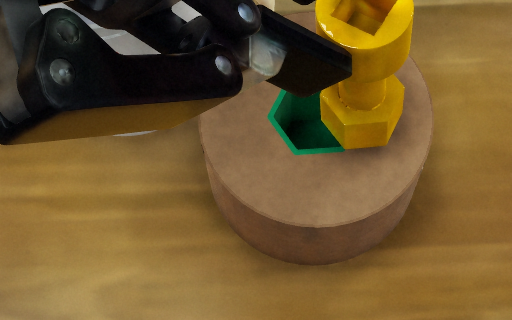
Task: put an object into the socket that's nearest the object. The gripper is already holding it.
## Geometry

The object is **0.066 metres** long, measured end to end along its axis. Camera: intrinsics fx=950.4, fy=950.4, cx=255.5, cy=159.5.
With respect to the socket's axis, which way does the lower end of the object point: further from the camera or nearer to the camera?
nearer

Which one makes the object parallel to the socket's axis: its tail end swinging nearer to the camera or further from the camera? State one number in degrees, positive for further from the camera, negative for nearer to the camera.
-4.6

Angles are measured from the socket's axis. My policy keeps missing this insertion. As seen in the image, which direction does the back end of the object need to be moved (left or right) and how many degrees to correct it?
Right, 4.3 degrees

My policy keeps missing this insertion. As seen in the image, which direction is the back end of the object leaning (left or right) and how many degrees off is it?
Left, 4.3 degrees

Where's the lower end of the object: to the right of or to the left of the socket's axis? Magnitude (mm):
right, 16.1 mm

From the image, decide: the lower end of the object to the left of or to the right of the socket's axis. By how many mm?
right, 16.1 mm

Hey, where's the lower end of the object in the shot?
[361, 116]

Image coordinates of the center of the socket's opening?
[315, 113]

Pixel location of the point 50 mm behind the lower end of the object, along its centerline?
[362, 38]

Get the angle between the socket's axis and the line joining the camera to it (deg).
23.6°

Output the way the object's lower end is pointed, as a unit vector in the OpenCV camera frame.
[0.09, 0.44, 0.89]

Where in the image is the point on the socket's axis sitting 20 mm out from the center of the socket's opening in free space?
[317, 90]

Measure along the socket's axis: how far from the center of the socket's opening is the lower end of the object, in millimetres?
2.0 mm

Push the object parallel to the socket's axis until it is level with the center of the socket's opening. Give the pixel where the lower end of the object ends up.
[361, 118]

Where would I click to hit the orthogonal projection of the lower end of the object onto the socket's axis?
[315, 111]
